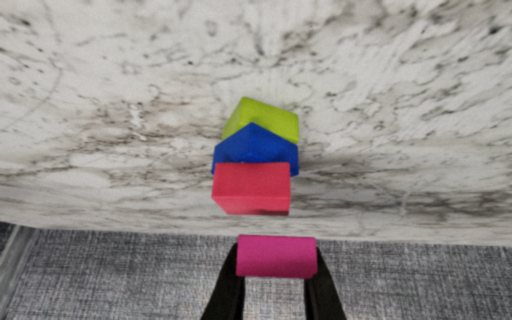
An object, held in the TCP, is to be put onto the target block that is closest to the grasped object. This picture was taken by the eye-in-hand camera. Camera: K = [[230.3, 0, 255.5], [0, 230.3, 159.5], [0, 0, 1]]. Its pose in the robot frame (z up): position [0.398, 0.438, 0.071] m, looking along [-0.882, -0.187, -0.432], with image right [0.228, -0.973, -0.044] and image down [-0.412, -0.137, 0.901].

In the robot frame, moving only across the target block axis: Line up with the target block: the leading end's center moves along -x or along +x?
+x
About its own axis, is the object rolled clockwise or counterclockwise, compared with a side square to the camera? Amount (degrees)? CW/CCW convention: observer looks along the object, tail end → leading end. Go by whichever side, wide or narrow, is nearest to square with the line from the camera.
clockwise, 3.9 degrees
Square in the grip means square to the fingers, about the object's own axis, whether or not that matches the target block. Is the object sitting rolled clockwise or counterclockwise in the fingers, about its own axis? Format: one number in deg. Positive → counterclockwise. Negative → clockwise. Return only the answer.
-5.8
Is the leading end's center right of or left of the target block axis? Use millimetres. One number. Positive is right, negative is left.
9
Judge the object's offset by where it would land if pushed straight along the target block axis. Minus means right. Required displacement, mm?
9 mm
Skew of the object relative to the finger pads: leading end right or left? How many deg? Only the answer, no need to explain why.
right, 0.1 degrees
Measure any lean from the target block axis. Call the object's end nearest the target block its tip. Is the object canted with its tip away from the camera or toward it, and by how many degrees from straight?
Tip toward the camera, 3.7°
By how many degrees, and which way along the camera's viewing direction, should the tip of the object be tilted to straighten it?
3.7° away from the camera
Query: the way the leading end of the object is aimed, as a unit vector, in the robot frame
[0.06, 0.02, -1.00]
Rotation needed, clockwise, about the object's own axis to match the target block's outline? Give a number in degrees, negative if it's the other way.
-5.7
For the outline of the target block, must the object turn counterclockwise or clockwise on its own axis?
counterclockwise
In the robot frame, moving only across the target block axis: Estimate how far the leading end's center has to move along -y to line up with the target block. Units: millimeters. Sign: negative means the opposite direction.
-11
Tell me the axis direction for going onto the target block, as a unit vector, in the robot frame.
[0.00, 0.00, -1.00]
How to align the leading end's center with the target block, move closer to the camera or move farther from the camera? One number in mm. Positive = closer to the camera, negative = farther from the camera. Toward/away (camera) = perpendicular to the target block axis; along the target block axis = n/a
9
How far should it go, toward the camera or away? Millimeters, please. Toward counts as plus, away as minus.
+9 mm
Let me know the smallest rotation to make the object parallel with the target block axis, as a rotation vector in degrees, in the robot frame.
[-1, 4, 0]
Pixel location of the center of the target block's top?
(254, 208)
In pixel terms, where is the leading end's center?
(274, 237)
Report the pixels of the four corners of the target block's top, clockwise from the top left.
(209, 198), (291, 199), (289, 216), (226, 215)
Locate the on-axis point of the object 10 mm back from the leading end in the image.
(274, 262)
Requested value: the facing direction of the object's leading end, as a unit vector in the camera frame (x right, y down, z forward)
[0.04, -0.93, 0.37]
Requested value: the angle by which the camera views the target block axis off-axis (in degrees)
76.3 degrees
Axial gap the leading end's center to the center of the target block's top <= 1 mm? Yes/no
no
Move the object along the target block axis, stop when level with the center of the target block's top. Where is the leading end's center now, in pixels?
(274, 213)
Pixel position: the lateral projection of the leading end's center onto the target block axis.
(252, 234)
